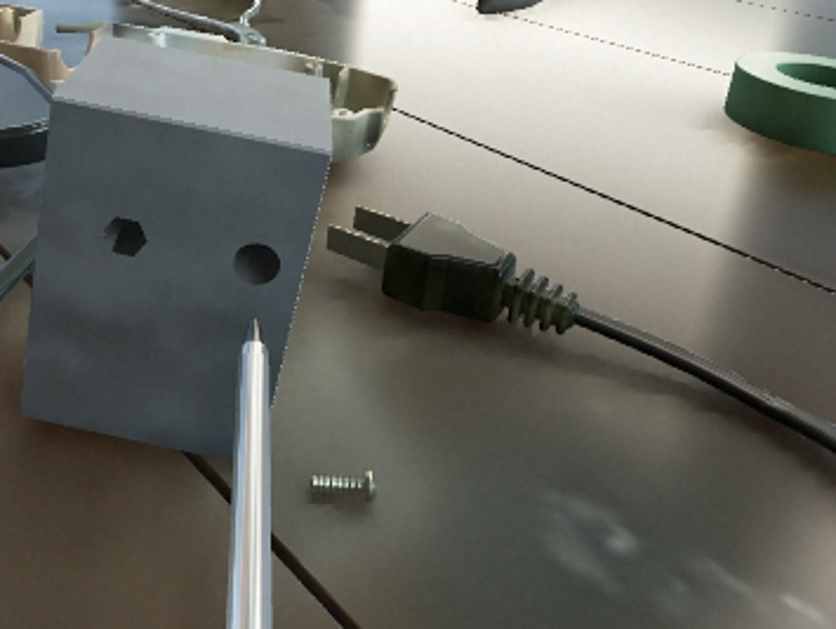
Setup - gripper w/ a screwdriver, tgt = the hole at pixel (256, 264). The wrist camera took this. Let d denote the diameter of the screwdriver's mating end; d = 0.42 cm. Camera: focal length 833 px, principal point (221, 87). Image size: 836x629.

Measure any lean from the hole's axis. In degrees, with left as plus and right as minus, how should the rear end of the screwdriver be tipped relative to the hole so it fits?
+4°
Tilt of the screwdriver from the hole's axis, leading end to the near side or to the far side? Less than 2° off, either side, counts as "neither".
neither
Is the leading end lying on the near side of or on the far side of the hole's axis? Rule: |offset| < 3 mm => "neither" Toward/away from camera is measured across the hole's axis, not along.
far side
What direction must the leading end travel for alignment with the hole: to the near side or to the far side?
near side
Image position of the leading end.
(254, 321)
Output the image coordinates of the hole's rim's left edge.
(232, 260)
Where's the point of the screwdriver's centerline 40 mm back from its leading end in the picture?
(251, 564)
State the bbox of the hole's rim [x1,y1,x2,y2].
[232, 243, 280, 284]
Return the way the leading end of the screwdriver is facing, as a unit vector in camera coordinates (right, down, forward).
[0.04, -0.36, 0.93]
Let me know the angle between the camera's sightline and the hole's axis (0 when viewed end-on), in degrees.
32°
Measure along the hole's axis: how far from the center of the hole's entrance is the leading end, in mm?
2.5 mm
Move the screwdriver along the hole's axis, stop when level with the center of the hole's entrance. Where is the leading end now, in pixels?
(255, 310)
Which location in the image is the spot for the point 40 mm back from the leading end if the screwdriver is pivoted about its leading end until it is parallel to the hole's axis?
(225, 557)
